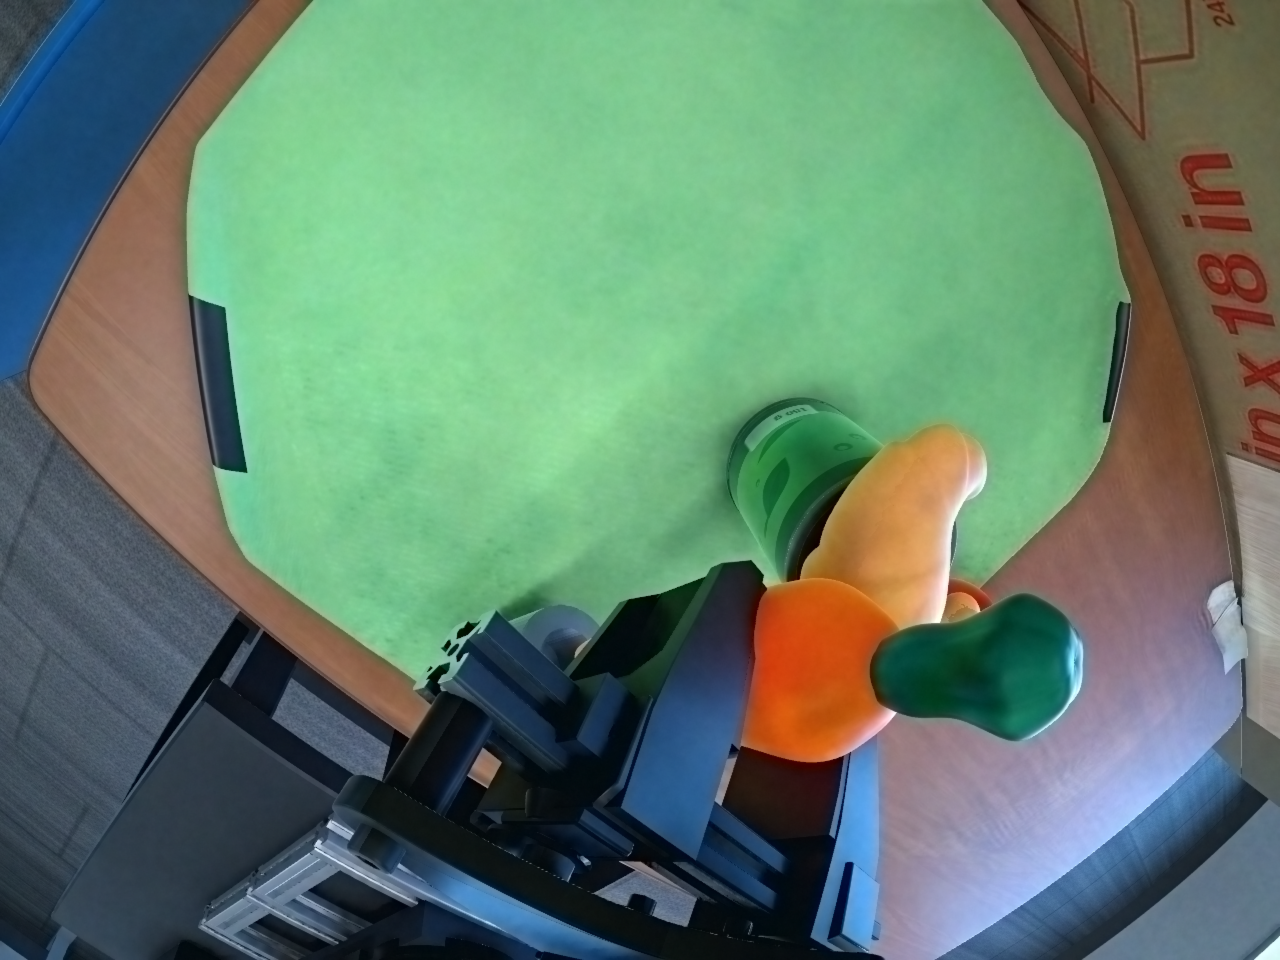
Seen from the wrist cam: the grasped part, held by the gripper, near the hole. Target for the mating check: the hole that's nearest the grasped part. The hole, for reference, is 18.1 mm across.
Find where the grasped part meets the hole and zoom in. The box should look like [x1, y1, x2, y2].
[490, 610, 620, 740]
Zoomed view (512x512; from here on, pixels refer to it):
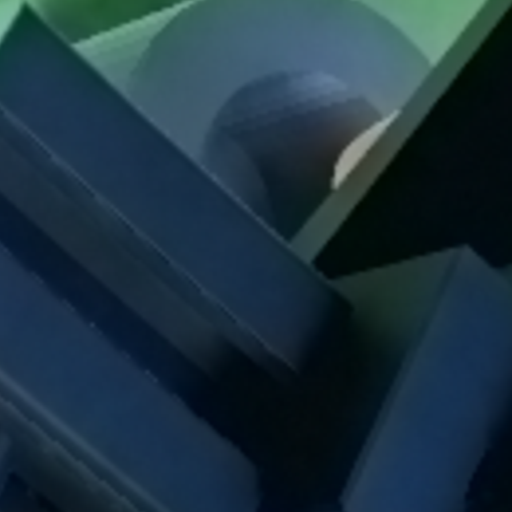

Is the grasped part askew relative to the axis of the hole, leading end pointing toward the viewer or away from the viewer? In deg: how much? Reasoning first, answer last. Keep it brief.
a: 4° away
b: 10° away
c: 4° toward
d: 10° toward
Leading end at [367, 183]
10 mm back along its center line: [442, 186]
If it were straight, that would be at [460, 158]
The difference has a component of 22.2 px toward the viewer
At about 12.56 px/mm, that's 22.2 / 12.56 = 1.8 mm
Its rear end leans asin(1.8 / 10) = 10° that way, so its leading end points away from the viewer
Final answer: b

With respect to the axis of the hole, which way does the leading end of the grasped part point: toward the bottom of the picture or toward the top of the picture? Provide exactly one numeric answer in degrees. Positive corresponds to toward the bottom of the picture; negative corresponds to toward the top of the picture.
-8

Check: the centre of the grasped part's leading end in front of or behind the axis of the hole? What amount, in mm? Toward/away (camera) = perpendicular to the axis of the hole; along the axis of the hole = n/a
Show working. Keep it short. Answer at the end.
Leading end at [367, 183], hole at [309, 195]
Gap along the axis ≈ 11.4 mm
Pushed straight in, it lands at [271, 207]
Its miss has a component of 39.9 px toward the viewer
Scale that way ≈ 11.81 px/mm
Offset = 39.9 / 11.81 = 3.4 mm
Final answer: 3.4 mm in front
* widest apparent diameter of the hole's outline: 259 px
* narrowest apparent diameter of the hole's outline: 211 px
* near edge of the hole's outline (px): [203, 222]
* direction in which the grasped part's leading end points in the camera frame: [-0.54, 0.21, 0.82]
